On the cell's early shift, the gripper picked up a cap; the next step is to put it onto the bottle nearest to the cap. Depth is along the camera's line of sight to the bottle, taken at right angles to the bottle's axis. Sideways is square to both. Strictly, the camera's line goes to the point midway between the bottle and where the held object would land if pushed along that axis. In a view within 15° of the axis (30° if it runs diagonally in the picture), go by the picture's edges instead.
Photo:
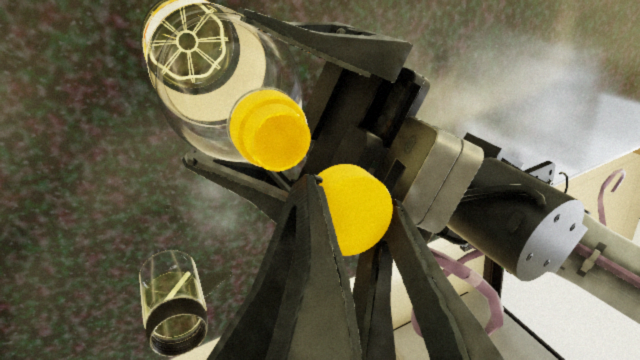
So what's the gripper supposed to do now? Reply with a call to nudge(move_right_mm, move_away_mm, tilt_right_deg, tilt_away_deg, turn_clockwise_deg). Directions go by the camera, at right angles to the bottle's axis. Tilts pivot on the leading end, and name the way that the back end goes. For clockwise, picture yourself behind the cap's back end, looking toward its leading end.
nudge(0.0, -16.3, -1, 7, 0)

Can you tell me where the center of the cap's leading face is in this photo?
(340, 203)

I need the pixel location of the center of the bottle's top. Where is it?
(281, 142)

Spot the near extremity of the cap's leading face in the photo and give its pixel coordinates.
(314, 176)

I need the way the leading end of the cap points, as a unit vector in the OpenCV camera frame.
[-0.35, -0.34, 0.88]

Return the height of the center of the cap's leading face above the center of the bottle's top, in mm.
31.5 mm

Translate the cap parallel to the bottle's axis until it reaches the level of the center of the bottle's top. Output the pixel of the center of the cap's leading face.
(305, 167)
